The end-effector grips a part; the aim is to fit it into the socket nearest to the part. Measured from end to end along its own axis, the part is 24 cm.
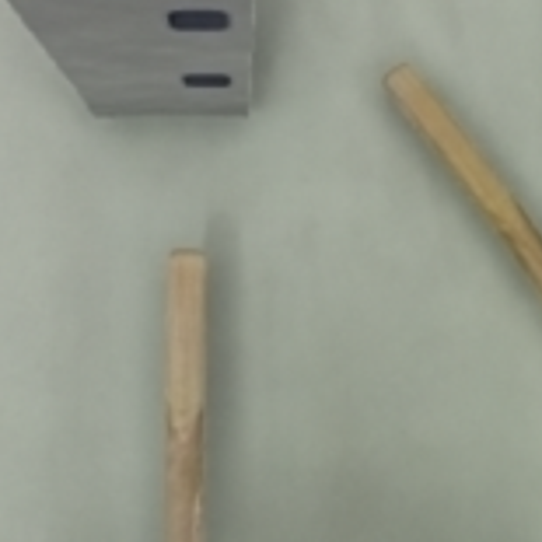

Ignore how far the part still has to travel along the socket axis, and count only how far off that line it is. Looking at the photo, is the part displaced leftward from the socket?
Yes

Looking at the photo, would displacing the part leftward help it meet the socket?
No

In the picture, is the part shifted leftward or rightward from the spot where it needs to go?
It's shifted leftward.
